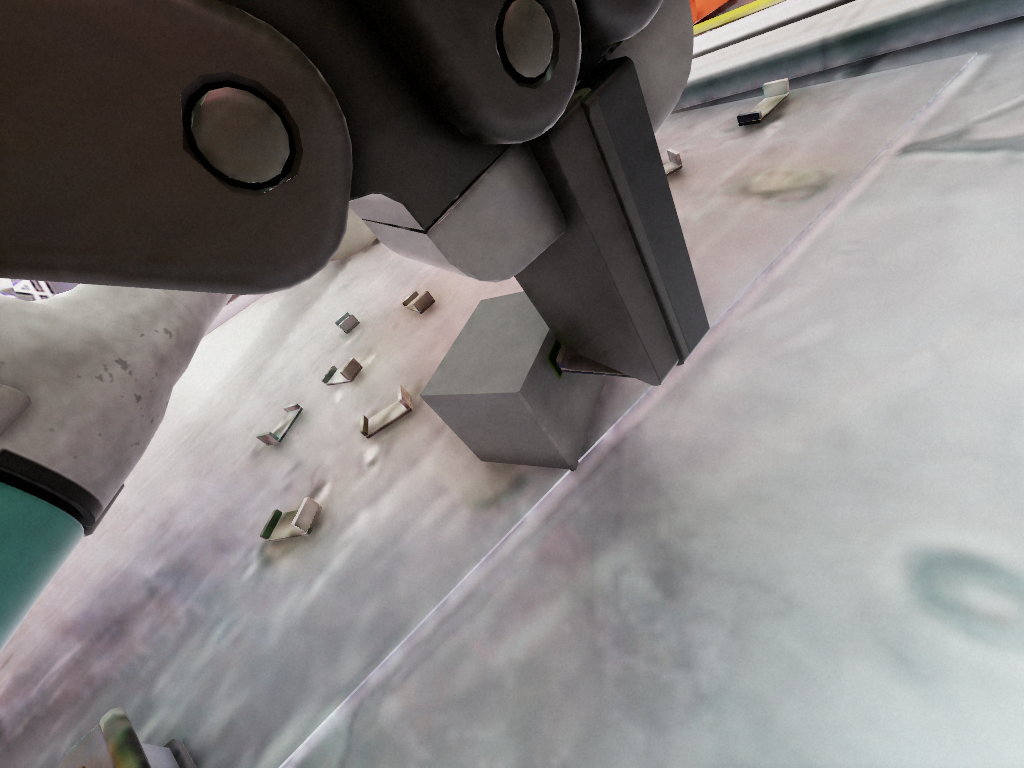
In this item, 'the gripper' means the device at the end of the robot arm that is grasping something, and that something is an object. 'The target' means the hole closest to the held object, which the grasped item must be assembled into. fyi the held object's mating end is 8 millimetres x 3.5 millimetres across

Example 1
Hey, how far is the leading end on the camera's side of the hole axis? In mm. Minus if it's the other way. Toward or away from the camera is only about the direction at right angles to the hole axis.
4
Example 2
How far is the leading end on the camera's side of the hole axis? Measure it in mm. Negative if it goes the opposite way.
4
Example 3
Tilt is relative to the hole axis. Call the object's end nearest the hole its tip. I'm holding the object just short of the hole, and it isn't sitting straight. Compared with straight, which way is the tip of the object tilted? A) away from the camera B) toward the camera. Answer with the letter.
B
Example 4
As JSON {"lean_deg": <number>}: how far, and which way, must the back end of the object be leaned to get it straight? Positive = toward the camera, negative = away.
{"lean_deg": 5.1}
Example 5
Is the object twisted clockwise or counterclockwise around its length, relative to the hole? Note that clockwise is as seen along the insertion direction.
counterclockwise
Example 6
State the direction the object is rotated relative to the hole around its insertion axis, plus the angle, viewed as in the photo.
counterclockwise, 8.9°
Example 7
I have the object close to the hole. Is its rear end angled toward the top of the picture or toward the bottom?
Bottom
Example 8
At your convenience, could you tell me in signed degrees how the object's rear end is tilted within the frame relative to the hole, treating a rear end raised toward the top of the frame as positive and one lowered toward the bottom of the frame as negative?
-8.1°
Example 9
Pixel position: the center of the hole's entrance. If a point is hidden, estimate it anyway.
(562, 348)
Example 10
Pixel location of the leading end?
(565, 348)
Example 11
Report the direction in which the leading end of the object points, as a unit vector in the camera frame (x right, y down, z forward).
[-0.85, -0.09, 0.52]
